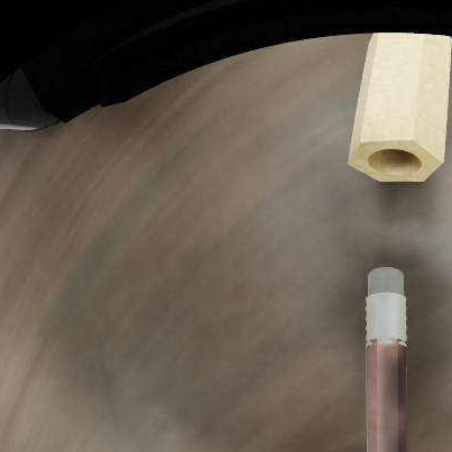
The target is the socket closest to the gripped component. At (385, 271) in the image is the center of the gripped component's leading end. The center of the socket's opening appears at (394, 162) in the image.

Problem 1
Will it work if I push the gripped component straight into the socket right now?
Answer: No. Swing the gripped component's tail end 5.4° left and 5.5° to the far side, pivoting on its leading end. Then guide it straight in.
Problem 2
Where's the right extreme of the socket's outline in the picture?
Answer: (421, 165)
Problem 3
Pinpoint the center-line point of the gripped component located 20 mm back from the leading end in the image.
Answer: (386, 367)
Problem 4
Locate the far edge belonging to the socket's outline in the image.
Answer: (393, 174)
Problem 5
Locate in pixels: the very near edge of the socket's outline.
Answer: (396, 149)
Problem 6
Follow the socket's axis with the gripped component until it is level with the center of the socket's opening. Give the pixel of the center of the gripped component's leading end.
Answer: (397, 162)
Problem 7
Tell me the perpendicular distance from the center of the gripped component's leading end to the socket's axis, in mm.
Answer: 0.6
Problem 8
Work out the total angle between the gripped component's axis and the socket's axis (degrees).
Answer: 7.7
